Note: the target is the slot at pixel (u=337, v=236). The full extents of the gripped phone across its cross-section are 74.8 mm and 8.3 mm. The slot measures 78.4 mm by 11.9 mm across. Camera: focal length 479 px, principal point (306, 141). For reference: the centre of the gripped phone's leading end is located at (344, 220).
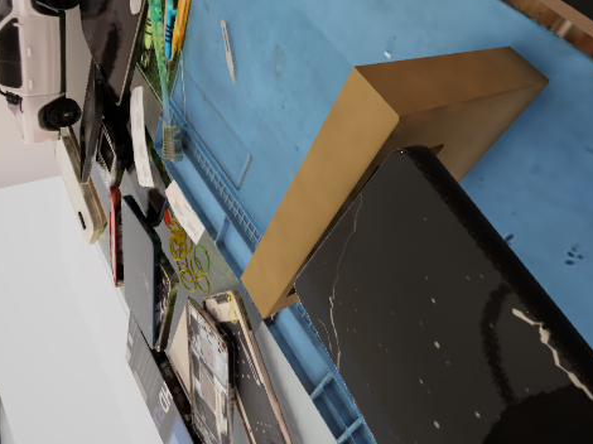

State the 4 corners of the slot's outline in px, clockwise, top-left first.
(378, 164), (406, 155), (309, 286), (285, 298)
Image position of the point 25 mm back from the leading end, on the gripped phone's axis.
(394, 298)
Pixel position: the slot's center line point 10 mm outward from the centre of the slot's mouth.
(354, 261)
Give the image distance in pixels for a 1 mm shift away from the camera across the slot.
0.8
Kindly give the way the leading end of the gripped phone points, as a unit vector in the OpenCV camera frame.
[-0.49, -0.74, 0.46]
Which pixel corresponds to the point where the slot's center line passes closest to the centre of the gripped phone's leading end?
(344, 246)
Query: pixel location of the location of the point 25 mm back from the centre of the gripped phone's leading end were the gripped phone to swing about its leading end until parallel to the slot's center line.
(399, 295)
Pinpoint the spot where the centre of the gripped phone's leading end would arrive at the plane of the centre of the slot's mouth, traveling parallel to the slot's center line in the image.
(337, 210)
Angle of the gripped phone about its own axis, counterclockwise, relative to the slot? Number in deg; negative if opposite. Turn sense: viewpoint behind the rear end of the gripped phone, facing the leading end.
1
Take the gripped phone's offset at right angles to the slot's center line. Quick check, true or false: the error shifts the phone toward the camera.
True
